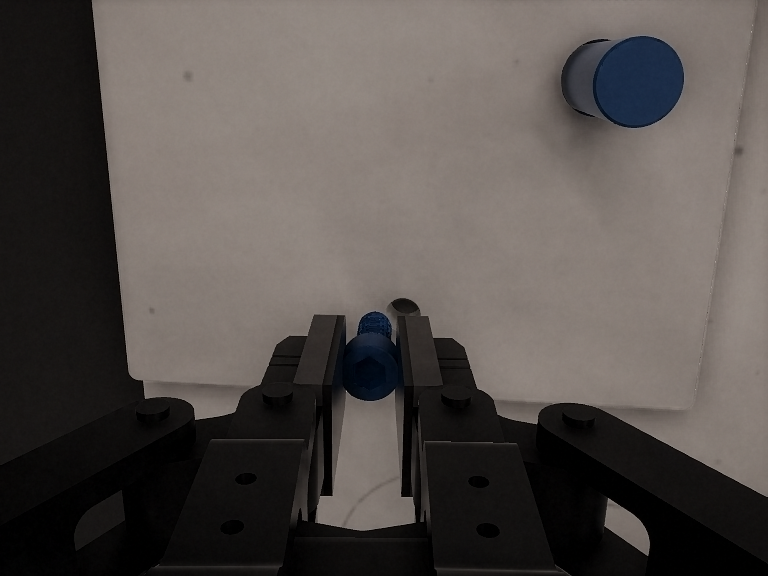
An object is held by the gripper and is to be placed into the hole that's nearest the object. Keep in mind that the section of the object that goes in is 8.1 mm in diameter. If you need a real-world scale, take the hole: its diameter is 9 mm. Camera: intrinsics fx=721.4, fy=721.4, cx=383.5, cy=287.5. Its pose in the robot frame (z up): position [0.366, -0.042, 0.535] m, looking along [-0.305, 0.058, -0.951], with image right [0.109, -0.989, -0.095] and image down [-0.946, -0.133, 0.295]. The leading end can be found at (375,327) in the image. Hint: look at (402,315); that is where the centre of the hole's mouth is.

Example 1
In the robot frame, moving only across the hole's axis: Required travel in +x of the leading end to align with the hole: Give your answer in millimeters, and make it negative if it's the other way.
+0.5
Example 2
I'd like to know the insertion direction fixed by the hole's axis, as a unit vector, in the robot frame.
[0.00, 0.00, -1.00]
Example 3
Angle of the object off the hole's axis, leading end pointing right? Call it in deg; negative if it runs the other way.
-4
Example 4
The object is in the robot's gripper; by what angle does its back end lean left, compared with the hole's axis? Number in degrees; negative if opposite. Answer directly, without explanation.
-4
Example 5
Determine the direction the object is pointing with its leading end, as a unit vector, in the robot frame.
[-0.01, 0.06, -1.00]
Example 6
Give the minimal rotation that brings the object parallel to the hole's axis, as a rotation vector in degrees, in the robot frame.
[-4, -1, 0]
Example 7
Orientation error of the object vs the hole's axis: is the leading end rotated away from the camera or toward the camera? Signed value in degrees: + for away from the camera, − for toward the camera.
+1
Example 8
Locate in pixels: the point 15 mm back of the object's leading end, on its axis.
(372,350)
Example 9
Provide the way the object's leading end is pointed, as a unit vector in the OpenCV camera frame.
[0.03, -0.29, 0.96]
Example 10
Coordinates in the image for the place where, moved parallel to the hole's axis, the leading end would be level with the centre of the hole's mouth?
(379,314)
